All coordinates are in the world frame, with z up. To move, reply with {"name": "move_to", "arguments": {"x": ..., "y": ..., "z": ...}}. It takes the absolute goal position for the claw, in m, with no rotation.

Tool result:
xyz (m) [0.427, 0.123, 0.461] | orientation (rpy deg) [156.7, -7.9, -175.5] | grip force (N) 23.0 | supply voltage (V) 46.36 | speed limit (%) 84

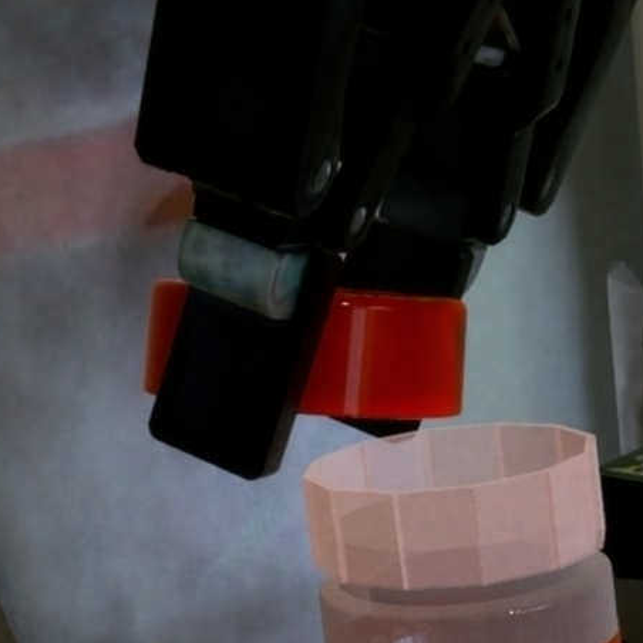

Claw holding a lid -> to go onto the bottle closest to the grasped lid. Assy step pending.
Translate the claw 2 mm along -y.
{"name": "move_to", "arguments": {"x": 0.427, "y": 0.121, "z": 0.461}}

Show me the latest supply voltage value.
46.36 V

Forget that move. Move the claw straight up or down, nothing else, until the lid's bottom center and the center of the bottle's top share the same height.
{"name": "move_to", "arguments": {"x": 0.427, "y": 0.123, "z": 0.451}}
